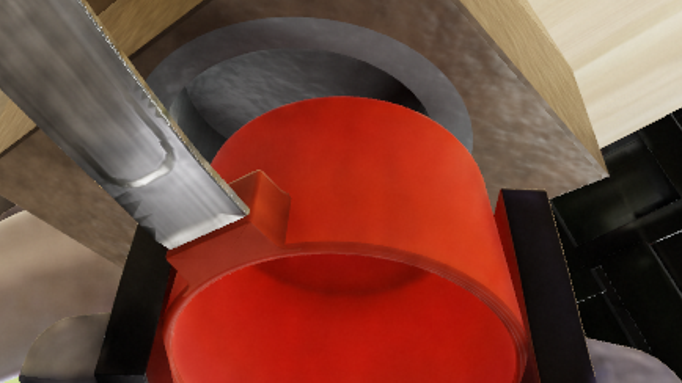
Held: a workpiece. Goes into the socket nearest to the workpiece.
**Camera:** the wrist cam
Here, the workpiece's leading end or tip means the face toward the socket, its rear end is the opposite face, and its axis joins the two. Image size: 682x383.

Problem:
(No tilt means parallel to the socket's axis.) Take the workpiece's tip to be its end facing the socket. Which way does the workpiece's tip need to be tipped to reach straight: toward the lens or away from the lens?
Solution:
Toward the lens, by 8°.

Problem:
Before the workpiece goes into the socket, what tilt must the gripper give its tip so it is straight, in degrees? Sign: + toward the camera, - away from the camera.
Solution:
+8°

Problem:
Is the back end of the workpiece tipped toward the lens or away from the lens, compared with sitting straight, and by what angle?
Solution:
Toward the lens, 8°

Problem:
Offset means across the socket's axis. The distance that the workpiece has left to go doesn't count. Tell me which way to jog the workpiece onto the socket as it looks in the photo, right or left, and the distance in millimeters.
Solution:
Left, 9 millimeters

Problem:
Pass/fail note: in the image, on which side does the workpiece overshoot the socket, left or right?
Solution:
Right

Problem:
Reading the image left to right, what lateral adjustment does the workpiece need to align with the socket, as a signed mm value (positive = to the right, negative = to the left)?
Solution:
-9 mm
